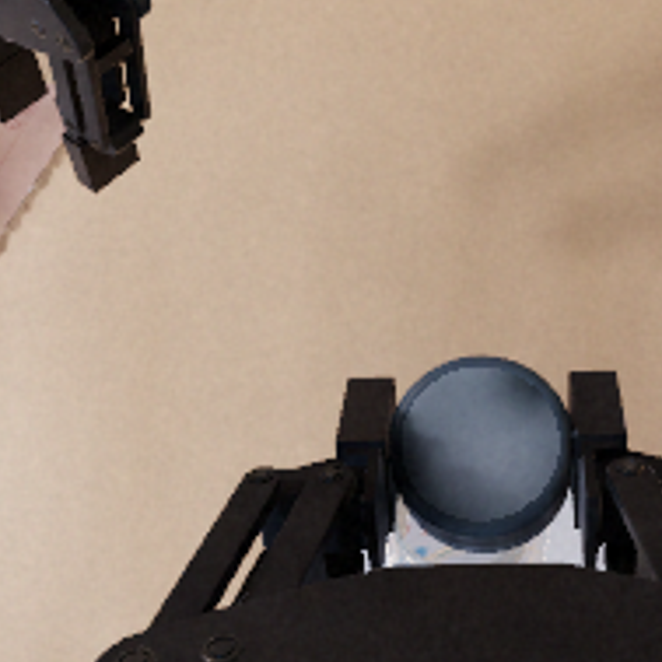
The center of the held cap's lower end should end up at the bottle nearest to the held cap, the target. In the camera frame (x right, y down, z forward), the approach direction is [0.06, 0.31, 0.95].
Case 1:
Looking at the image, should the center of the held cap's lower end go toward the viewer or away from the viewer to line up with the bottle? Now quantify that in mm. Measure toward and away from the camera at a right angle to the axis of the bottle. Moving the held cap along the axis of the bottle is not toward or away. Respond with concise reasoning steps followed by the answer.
Bottom at [484, 466], bottle at [458, 507]
Gap along the axis ≈ 6.2 mm
Pushed straight on, it lands at [485, 477]
Its miss has a component of 25.3 px away from the viewer
Scale that way ≈ 5.33 px/mm
Offset = 25.3 / 5.33 = 4.7 mm
Final answer: toward, 4.7 mm
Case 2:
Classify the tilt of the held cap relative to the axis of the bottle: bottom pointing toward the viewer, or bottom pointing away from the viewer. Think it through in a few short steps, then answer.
Bottom at [484, 466]
10 mm back along its center line: [481, 453]
If it were straight, that would be at [482, 447]
The difference has a component of 6.2 px toward the viewer
At about 5.68 px/mm, that's 6.2 / 5.68 = 1.1 mm
Its back end leans asin(1.1 / 10) = 6° that way, so its bottom points away from the viewer
Final answer: away
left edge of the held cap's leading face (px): [397, 480]
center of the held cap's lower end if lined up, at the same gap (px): [456, 497]
